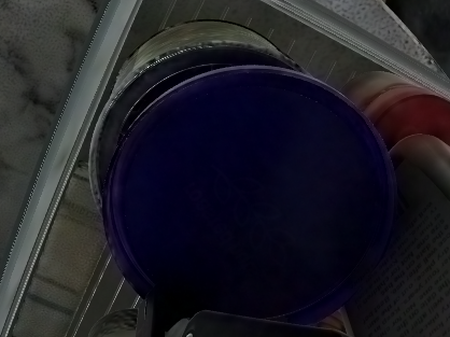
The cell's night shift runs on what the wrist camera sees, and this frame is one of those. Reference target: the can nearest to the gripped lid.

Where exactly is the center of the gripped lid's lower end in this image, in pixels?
(250, 207)
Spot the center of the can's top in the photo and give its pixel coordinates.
(220, 172)
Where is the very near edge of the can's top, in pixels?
(183, 45)
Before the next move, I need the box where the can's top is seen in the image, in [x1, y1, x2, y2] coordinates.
[88, 41, 348, 284]
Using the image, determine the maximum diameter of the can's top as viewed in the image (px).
261 px
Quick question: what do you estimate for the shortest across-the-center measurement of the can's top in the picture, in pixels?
240 px
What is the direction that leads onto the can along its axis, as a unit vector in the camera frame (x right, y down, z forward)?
[-0.14, -0.29, 0.95]
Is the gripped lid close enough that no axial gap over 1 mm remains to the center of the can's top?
No
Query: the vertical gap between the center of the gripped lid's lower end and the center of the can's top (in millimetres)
18.1 mm
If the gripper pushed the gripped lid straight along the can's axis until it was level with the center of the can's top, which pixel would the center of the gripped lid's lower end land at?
(242, 183)
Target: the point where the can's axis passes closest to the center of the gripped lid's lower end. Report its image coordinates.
(226, 195)
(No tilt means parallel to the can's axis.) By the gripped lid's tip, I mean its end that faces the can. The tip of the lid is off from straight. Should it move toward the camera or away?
toward
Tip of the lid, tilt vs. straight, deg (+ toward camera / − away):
-3°
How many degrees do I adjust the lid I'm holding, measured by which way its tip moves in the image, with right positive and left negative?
-3°
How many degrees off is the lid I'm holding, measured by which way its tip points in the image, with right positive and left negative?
3°
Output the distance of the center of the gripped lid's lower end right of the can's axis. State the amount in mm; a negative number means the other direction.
5.8
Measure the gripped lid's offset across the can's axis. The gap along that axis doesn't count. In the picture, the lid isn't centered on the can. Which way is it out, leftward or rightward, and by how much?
Rightward, 5.8 mm
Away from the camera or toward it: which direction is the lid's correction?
Toward the camera.
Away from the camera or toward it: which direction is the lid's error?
Away from the camera.
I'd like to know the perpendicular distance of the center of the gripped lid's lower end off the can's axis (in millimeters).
8.4 mm
